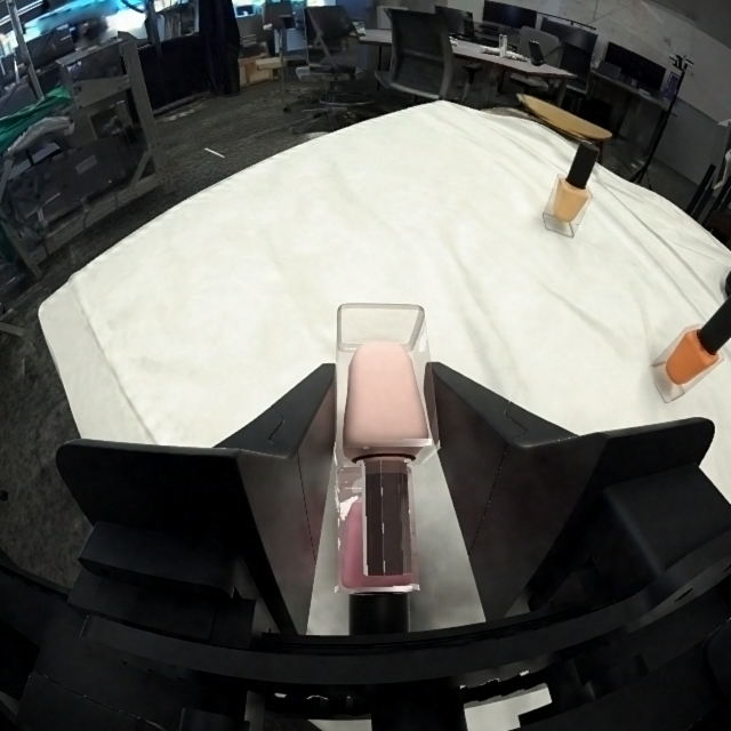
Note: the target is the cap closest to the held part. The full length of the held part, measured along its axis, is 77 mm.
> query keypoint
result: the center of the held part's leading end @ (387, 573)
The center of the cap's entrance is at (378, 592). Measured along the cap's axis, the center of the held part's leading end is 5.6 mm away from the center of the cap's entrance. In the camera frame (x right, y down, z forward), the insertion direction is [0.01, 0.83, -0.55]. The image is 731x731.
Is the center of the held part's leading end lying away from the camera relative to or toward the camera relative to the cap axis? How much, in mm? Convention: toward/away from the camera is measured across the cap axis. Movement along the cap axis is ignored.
Can't tell exactly from this view: probably between 19.0 mm toward and 9.0 mm away. A closer look or another angle would help.
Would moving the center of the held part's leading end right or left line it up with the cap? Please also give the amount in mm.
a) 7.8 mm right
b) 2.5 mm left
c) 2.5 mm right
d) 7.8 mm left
b
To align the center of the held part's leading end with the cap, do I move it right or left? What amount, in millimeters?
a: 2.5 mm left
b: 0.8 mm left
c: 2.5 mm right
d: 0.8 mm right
a
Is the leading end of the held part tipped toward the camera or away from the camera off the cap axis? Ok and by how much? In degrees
away, 7°
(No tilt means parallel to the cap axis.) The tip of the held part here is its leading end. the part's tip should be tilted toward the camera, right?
yes
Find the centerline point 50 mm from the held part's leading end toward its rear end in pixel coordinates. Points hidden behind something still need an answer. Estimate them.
(381, 400)
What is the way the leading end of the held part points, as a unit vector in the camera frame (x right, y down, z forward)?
[0.02, 0.90, -0.44]
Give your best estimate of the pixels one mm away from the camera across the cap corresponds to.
0.2
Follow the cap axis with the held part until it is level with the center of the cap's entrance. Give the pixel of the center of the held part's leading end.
(388, 593)
